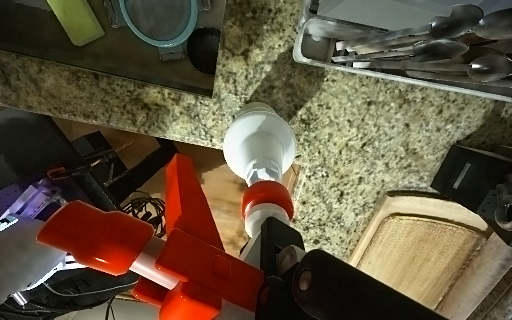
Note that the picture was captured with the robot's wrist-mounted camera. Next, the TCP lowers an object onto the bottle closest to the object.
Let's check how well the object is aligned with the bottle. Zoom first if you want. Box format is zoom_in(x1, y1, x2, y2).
zoom_in(220, 160, 320, 260)
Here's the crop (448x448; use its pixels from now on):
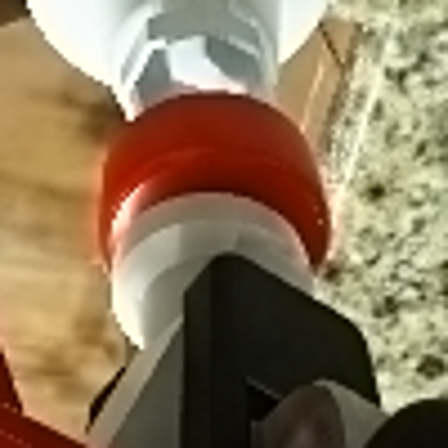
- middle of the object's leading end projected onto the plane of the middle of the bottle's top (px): (201, 123)

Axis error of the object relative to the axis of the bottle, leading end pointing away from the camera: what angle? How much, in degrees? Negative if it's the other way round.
-4
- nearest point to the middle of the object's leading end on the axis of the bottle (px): (207, 157)

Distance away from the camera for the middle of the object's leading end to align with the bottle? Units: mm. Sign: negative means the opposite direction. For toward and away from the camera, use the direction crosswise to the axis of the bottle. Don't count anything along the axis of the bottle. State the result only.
-5

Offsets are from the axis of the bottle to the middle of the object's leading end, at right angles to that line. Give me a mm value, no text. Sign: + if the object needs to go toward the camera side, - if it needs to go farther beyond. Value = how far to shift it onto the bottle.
5
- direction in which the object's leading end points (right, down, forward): [-0.01, -0.41, 0.91]
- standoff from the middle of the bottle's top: 20 mm
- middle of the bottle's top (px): (199, 99)
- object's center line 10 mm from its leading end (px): (213, 225)

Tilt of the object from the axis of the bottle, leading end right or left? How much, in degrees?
right, 1 deg
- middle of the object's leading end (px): (209, 184)
